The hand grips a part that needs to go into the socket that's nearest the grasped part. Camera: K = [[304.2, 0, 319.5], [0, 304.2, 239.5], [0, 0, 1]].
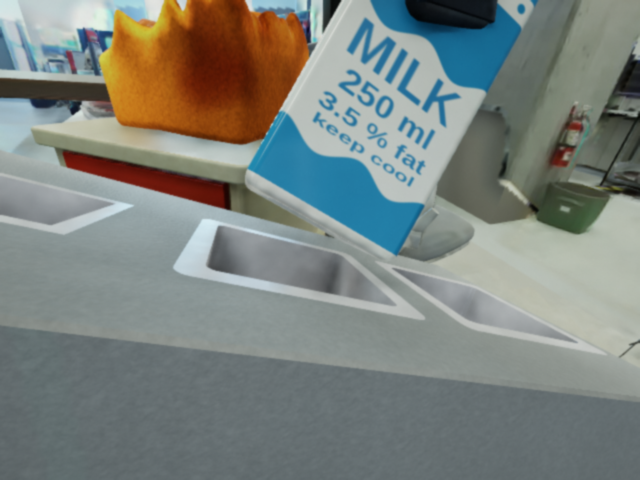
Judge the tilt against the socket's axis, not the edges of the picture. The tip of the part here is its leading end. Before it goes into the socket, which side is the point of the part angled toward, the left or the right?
It's angled toward the left.

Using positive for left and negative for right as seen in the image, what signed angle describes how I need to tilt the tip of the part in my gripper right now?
-12°

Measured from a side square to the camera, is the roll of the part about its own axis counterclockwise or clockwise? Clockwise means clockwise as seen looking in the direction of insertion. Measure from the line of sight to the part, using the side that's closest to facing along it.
Counterclockwise

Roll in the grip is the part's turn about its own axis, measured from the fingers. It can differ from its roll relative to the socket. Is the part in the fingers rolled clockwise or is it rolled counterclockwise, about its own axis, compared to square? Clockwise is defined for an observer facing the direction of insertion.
Clockwise

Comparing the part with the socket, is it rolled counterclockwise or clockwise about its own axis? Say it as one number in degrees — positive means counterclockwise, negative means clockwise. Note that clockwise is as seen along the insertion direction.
-3

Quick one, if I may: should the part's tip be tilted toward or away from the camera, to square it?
Away

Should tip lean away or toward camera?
away
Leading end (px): (305, 221)
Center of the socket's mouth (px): (294, 259)
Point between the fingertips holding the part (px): (387, 59)
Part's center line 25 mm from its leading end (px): (350, 142)
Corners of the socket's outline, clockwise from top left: (218, 224), (340, 254), (401, 308), (204, 268)
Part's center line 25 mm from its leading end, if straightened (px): (333, 130)
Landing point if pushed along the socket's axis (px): (294, 259)
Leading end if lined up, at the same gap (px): (306, 221)
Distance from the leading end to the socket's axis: 0.4 mm
